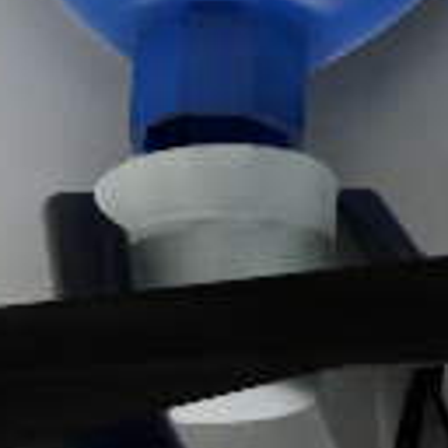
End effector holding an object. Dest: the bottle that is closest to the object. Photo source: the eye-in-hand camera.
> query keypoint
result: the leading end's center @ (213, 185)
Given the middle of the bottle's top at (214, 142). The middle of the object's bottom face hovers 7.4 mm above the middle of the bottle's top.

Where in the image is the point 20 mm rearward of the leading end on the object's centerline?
(224, 371)

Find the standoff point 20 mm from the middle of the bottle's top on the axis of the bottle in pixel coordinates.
(204, 317)

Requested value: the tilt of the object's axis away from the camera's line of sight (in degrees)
70 deg

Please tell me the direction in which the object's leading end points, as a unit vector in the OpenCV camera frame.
[-0.01, -0.96, 0.27]

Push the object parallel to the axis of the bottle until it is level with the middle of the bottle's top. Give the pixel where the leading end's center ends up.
(217, 119)

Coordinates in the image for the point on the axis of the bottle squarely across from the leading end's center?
(210, 206)

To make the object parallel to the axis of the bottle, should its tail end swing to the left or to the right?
left

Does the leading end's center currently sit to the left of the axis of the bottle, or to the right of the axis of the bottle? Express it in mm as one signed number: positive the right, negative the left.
0

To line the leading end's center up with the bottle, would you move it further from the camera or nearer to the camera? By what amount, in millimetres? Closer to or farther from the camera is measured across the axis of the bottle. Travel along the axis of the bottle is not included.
further, 6 mm

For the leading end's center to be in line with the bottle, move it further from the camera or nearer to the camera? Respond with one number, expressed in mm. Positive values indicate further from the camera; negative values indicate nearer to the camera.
+6

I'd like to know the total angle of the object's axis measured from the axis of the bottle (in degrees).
6 deg
